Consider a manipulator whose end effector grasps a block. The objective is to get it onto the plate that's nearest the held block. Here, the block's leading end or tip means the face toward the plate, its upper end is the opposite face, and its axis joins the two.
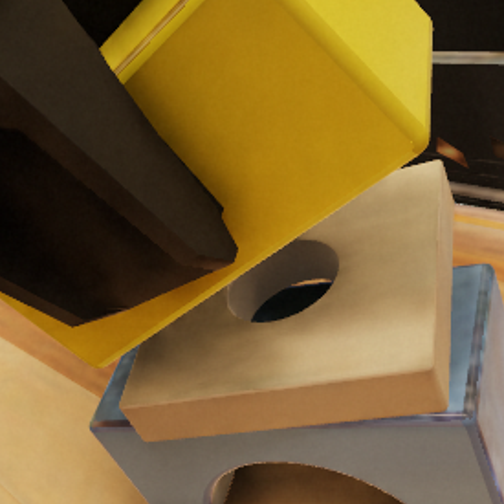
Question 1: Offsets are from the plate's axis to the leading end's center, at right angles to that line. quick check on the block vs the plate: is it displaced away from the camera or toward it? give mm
toward the camera, 1 mm

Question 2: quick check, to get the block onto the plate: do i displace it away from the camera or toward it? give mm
away from the camera, 1 mm

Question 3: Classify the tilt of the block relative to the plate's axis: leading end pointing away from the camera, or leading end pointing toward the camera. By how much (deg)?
10° toward

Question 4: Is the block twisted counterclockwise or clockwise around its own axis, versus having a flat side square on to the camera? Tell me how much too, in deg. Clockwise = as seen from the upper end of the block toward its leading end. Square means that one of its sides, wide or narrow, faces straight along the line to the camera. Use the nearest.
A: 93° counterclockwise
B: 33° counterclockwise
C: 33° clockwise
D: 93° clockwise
C

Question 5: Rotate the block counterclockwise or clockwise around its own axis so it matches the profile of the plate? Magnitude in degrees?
1° clockwise

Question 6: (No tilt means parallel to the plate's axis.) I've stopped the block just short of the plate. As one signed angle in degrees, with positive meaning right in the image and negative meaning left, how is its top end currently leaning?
-21°

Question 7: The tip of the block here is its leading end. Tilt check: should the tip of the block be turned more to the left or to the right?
left
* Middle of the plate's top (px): x=283, y=278
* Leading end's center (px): x=252, y=216
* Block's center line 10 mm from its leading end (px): x=200, y=169
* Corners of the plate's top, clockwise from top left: x=180, y=220, x=443, y=156, x=437, y=366, x=113, y=409
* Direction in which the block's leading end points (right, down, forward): [0.74, 0.57, 0.37]
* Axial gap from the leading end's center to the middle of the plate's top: 13 mm
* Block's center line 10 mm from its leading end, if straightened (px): x=224, y=157
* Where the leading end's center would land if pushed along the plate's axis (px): x=284, y=281
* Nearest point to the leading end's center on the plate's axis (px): x=251, y=213
